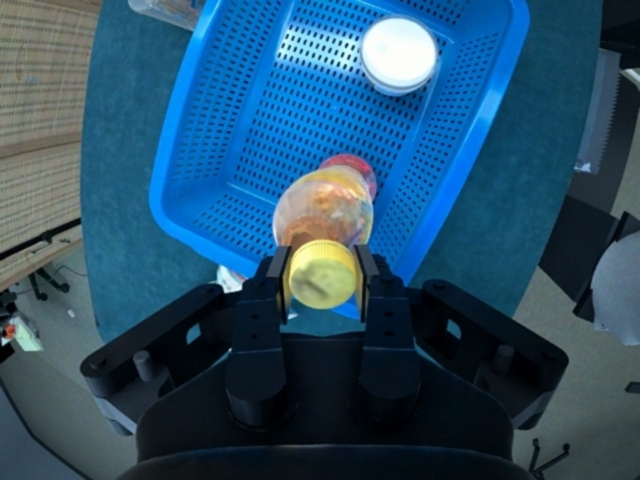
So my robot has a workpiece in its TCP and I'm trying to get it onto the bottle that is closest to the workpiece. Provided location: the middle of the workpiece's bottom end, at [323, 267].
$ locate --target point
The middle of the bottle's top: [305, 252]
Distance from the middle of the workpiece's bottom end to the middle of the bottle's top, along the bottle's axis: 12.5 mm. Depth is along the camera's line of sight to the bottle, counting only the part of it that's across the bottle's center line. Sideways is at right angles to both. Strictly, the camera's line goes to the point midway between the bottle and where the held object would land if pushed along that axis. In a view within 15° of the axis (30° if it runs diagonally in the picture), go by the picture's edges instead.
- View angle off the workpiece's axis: 35 degrees
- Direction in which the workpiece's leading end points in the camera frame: [-0.01, -0.50, 0.86]
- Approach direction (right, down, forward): [0.16, -0.34, 0.93]
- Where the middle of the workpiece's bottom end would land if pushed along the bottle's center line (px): [326, 257]
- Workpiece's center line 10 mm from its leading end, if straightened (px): [319, 276]

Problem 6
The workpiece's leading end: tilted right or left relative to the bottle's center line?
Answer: Left

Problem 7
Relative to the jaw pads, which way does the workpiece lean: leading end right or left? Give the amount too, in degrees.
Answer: 0 degrees

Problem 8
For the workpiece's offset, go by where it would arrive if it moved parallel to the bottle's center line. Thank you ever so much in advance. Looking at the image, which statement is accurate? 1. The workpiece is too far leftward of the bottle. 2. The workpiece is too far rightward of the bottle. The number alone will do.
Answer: 2

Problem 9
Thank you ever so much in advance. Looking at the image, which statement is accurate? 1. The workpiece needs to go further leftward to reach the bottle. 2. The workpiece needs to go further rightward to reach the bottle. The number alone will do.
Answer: 1

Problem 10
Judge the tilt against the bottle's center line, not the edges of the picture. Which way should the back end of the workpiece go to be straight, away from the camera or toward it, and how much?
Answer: Toward the camera, 6 degrees.

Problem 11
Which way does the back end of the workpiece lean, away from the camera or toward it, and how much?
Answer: Away from the camera, 6 degrees.
